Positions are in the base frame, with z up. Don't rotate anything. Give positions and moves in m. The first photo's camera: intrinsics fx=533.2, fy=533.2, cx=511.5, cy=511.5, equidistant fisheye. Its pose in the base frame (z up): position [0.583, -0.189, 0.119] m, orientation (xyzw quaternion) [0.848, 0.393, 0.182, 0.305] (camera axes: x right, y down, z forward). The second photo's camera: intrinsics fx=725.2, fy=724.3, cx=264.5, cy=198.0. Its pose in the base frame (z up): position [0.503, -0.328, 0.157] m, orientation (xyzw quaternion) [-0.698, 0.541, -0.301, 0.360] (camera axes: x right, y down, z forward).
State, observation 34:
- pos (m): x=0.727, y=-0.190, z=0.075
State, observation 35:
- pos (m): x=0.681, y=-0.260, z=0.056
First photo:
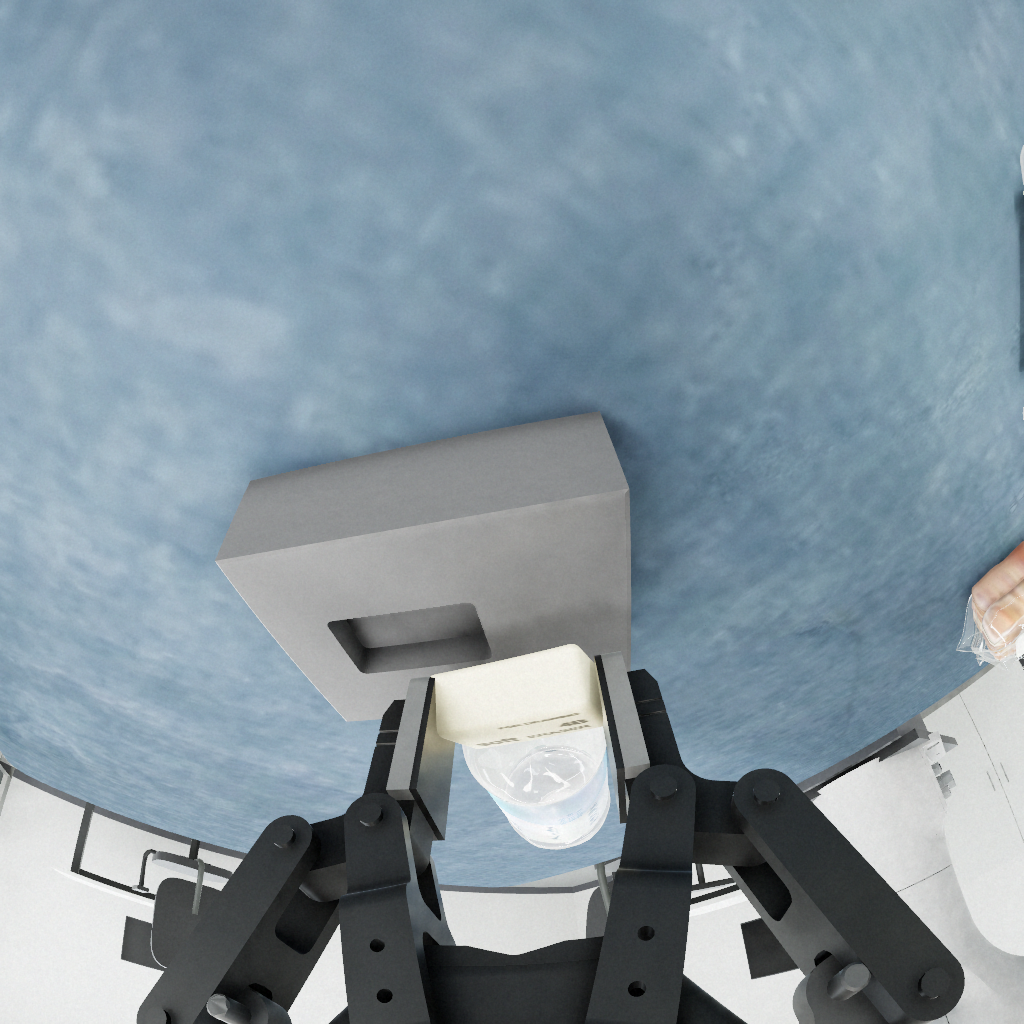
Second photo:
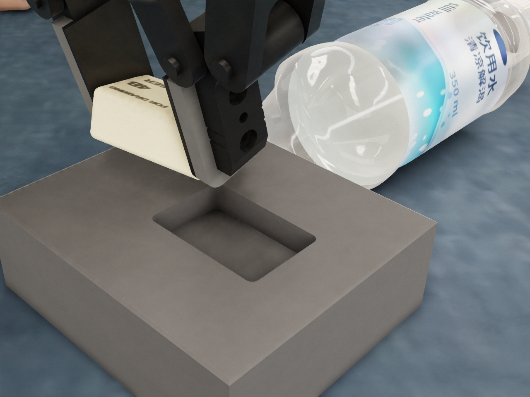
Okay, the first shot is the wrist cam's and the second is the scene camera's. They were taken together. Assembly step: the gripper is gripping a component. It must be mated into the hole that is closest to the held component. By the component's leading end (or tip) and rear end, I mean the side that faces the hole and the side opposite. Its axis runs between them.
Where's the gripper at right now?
x=0.681, y=-0.260, z=0.056
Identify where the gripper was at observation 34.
x=0.727, y=-0.190, z=0.075
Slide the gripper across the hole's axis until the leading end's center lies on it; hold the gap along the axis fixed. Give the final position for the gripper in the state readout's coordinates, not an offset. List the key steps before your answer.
Now at x=0.681, y=-0.260, z=0.056
Move by x=-0.015, y=-0.024, z=0.000
x: 0.681 - 0.015 = 0.666
y: -0.260 - 0.024 = -0.284
z: 0.056 + 0.000 = 0.056
Final answer: x=0.666, y=-0.284, z=0.056
